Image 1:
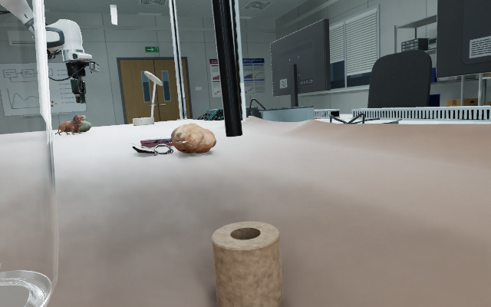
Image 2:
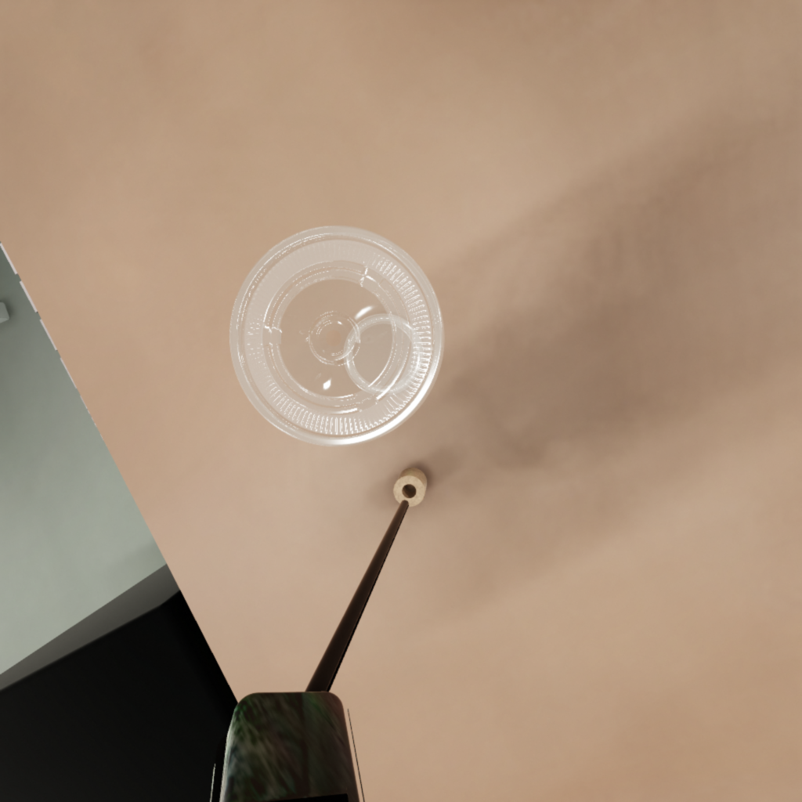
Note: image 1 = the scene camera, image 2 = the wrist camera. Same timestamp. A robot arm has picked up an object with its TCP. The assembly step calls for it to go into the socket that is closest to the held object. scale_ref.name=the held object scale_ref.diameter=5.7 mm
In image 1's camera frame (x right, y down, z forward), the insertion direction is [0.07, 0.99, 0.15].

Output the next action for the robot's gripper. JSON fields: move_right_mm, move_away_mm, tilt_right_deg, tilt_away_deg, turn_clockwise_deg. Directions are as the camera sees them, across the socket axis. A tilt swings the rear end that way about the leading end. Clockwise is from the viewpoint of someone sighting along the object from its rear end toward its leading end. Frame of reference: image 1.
{"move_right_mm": 1.4, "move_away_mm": -0.9, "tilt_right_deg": 2, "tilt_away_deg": 1, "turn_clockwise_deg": 0}

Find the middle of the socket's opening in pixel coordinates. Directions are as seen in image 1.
(245, 233)

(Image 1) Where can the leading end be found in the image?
(234, 135)

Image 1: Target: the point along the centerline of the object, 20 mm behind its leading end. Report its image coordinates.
(228, 76)

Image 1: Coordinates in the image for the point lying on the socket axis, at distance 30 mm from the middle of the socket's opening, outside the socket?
(239, 151)

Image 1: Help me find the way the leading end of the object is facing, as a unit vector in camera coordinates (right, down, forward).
[0.10, 0.98, 0.17]

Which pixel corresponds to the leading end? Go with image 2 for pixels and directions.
(404, 504)

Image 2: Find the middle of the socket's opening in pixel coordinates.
(409, 491)

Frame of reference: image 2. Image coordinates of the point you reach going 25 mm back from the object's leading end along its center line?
(399, 516)

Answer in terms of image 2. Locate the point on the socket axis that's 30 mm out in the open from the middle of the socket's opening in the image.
(404, 503)

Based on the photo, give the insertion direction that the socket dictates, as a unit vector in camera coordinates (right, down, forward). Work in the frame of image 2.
[0.12, -0.06, 0.99]

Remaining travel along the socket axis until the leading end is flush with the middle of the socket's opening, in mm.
35.5 mm

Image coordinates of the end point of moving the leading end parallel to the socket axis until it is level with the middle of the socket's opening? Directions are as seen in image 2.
(409, 489)

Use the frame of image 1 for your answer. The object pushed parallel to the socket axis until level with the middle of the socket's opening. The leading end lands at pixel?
(241, 232)

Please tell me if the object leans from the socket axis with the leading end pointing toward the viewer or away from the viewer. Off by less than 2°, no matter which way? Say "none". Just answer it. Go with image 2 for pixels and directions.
none
